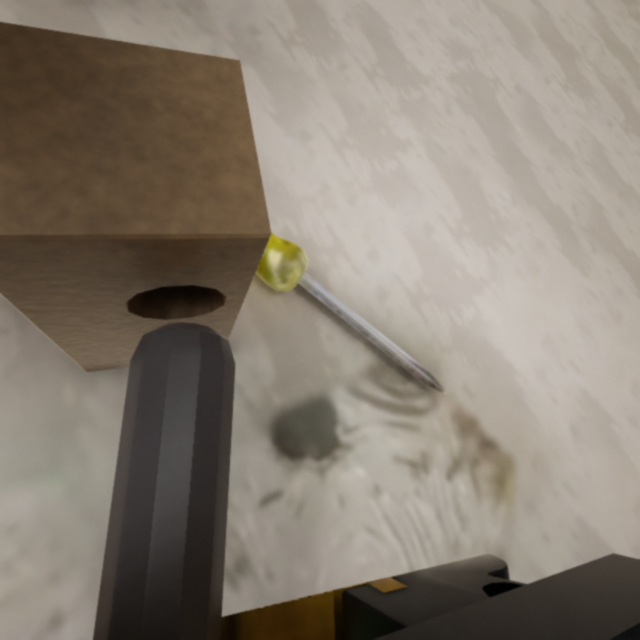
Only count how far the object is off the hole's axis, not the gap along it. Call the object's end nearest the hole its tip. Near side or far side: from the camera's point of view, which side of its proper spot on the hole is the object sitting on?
Near side
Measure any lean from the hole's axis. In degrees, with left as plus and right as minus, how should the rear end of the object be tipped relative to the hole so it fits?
-10°
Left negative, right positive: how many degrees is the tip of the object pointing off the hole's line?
10°
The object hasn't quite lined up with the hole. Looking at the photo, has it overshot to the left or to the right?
It has overshot to the right.
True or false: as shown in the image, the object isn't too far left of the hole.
True
